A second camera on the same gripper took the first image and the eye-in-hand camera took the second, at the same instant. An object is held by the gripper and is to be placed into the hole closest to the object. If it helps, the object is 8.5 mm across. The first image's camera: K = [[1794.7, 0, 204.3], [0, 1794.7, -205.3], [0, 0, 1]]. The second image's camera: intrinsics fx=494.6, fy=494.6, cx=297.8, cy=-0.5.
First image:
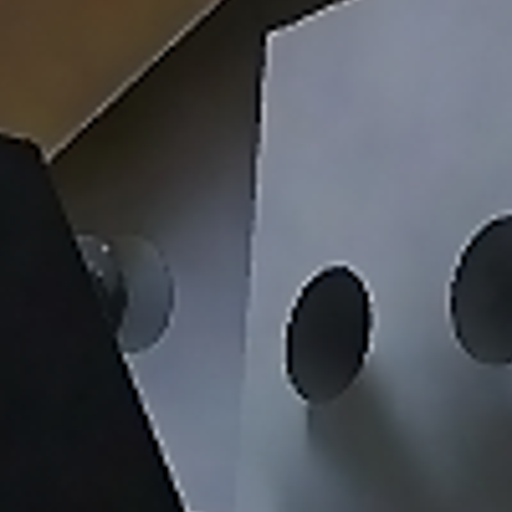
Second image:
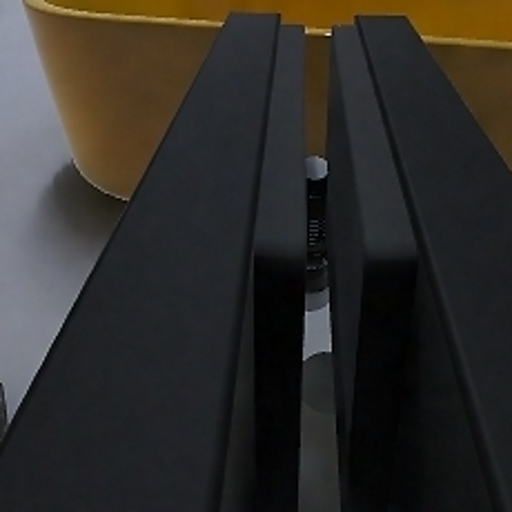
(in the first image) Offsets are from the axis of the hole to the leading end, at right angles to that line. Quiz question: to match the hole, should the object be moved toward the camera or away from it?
Toward it
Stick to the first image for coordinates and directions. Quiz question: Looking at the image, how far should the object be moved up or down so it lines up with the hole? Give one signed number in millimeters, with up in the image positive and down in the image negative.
+1.0 mm
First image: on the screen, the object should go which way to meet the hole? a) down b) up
b
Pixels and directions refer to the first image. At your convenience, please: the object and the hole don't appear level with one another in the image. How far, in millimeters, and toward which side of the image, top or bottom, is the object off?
Toward the bottom, 1.0 mm
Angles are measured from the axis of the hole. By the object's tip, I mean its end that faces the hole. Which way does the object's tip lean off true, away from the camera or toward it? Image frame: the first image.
Away
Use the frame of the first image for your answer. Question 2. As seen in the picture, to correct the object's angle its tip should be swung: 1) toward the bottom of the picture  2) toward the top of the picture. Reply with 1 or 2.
1
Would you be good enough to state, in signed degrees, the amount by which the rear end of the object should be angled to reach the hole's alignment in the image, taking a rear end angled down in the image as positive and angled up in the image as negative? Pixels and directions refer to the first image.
-12.5°
